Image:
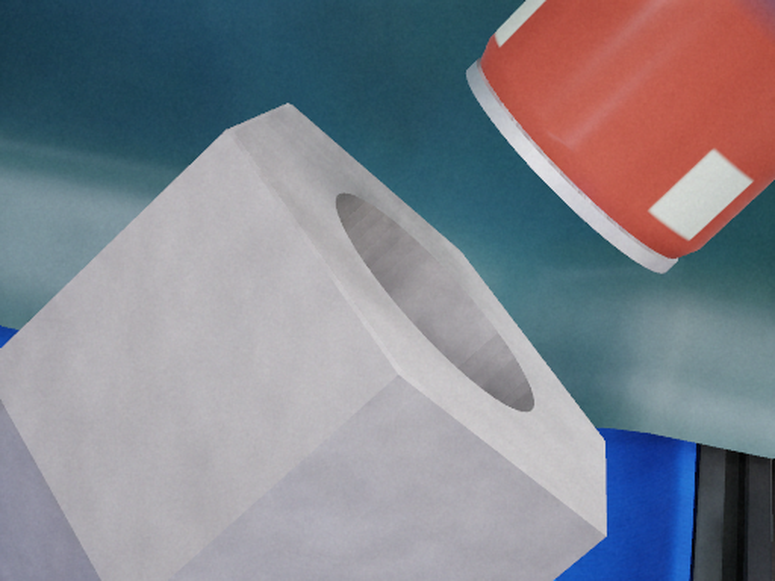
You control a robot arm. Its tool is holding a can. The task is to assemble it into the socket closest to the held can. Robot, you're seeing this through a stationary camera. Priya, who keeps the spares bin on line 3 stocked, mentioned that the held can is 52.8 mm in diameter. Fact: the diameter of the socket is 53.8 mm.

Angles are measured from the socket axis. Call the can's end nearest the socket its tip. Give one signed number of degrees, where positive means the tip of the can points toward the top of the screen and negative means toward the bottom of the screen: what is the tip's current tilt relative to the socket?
-2
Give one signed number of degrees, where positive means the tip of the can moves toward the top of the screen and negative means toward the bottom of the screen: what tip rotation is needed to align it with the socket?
2
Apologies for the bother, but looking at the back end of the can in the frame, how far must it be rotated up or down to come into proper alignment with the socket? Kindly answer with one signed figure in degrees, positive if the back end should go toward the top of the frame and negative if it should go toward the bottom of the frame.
-2°
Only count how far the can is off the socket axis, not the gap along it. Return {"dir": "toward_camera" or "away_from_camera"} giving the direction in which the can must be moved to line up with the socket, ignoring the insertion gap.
{"dir": "away_from_camera"}
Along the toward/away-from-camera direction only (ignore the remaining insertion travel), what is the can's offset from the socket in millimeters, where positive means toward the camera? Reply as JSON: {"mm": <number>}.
{"mm": 3.5}
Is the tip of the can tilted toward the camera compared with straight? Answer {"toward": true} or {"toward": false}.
{"toward": false}
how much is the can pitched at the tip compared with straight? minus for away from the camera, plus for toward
-4°
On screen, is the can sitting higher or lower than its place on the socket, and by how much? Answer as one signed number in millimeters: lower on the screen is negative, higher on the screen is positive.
+1.8 mm
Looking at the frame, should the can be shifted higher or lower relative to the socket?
Lower
